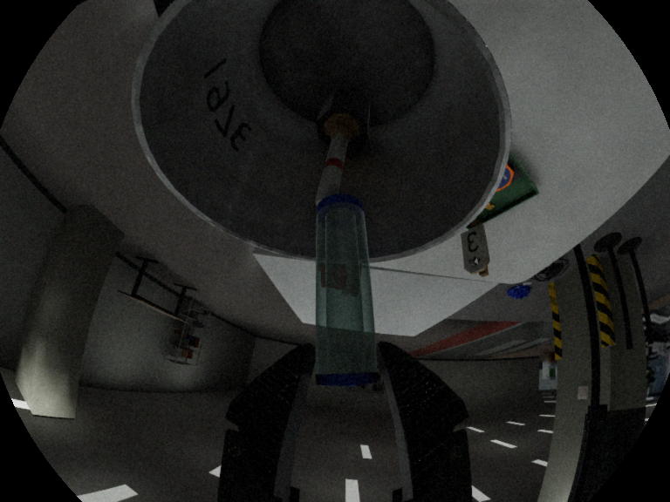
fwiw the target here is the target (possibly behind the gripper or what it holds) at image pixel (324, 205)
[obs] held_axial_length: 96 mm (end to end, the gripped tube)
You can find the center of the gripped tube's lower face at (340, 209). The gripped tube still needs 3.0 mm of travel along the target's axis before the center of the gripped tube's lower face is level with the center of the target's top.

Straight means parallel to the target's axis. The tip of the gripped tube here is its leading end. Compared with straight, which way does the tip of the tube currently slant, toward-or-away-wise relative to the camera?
Away from the camera
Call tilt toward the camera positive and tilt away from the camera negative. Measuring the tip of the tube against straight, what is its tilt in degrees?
-2°
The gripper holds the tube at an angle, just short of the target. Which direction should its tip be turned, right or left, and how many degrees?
Right, 10 degrees
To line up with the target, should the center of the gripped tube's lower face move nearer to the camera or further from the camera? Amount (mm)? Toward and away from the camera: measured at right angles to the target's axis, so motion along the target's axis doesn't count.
further, 3 mm
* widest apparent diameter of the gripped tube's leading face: 47 px
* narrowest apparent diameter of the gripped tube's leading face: 29 px
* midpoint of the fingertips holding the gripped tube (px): (345, 349)
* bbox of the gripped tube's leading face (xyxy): [316, 193, 363, 222]
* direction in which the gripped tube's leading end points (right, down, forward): [-0.02, -0.88, 0.47]
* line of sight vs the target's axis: 53 deg
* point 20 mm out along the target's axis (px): (318, 232)
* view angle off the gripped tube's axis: 52 deg
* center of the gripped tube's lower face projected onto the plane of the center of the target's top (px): (340, 205)
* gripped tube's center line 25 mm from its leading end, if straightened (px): (333, 245)
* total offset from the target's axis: 10 mm
